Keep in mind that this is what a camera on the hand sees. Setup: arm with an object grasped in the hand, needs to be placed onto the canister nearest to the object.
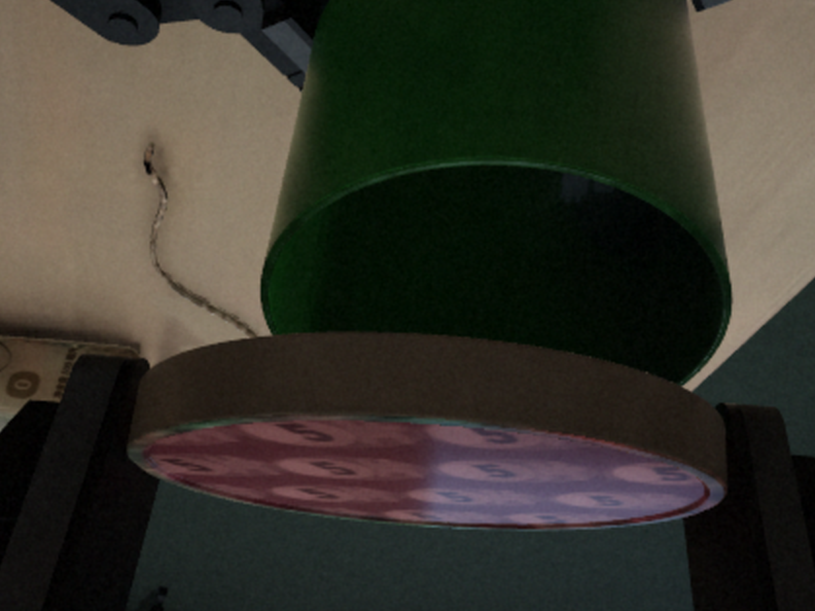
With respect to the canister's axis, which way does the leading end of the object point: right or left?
Right

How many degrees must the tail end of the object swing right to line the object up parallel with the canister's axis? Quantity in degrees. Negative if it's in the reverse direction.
+2

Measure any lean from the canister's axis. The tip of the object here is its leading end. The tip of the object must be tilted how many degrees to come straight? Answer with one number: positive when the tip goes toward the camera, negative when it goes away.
-15°

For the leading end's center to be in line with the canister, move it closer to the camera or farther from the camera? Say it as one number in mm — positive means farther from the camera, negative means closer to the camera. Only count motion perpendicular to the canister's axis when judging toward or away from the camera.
+5.6

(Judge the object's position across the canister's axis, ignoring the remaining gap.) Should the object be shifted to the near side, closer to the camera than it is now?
No
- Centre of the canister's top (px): (496, 327)
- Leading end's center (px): (436, 425)
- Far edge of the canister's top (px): (487, 437)
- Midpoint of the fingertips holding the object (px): (437, 414)
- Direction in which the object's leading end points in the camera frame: [0.05, -0.93, 0.36]

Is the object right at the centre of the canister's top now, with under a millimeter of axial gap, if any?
No
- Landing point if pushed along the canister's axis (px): (444, 302)
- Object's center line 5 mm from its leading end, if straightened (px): (434, 461)
